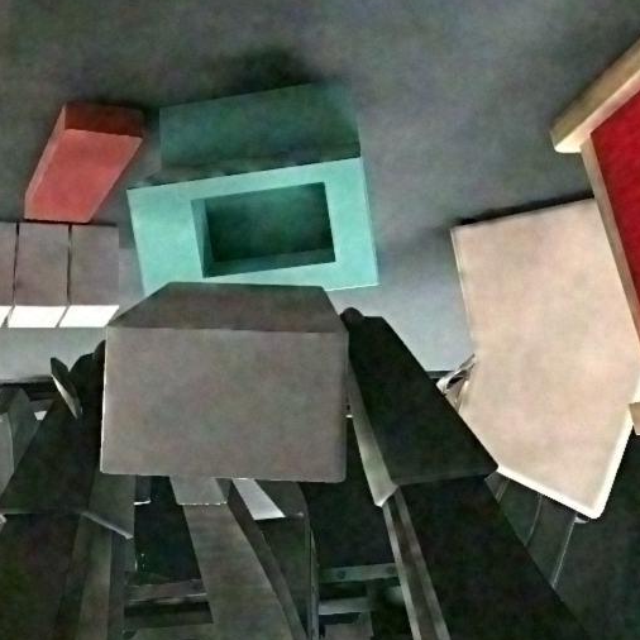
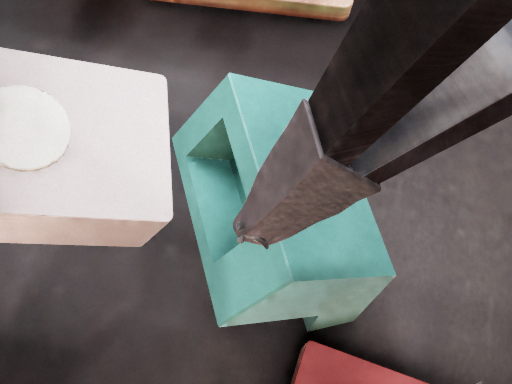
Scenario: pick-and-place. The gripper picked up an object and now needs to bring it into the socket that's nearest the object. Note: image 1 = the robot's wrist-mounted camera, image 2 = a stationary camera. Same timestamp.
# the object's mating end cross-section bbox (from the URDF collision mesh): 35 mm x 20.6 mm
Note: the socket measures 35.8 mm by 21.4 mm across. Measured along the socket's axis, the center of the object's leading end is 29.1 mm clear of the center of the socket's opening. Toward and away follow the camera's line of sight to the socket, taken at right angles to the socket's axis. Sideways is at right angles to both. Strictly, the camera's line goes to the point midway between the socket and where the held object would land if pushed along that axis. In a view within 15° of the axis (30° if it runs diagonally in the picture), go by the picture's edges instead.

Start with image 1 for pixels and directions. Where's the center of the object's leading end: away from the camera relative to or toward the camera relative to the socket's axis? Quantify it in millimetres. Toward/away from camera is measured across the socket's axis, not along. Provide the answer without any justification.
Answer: away, 15.6 mm

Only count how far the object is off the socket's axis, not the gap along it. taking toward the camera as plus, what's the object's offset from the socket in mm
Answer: -15.6 mm

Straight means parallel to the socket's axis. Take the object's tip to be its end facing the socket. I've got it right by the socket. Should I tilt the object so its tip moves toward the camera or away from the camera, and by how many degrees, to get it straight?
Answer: Tip toward the camera, 11.8°

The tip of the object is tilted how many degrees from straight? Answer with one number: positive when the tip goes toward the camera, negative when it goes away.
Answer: -11.8°
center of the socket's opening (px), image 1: [262, 230]
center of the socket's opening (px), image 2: [217, 190]

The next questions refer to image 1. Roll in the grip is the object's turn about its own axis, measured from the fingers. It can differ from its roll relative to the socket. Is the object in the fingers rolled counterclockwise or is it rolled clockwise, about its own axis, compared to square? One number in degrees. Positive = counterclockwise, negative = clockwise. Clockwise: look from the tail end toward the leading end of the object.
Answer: -9.7
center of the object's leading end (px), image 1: [244, 329]
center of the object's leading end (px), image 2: [155, 163]

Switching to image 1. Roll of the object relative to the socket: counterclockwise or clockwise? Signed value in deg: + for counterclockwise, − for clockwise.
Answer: -9.8

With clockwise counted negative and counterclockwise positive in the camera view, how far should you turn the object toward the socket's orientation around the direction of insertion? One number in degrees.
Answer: +9.8°
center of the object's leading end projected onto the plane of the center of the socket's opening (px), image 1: [259, 292]
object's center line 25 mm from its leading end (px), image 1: [239, 348]
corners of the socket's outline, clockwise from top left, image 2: [222, 117], [255, 231], [213, 263], [185, 156]
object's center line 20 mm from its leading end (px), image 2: [66, 154]
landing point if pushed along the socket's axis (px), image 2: [253, 171]
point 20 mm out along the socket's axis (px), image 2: [155, 186]
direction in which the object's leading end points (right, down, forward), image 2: [0.89, 0.07, 0.45]
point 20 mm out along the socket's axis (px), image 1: [253, 248]
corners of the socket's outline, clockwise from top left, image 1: [190, 199], [324, 181], [336, 261], [203, 278]
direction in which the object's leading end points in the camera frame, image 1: [0.02, 0.08, 1.00]
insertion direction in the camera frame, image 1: [0.12, -0.11, 0.99]

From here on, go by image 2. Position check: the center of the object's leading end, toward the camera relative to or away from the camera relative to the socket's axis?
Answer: toward

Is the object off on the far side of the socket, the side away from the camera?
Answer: No
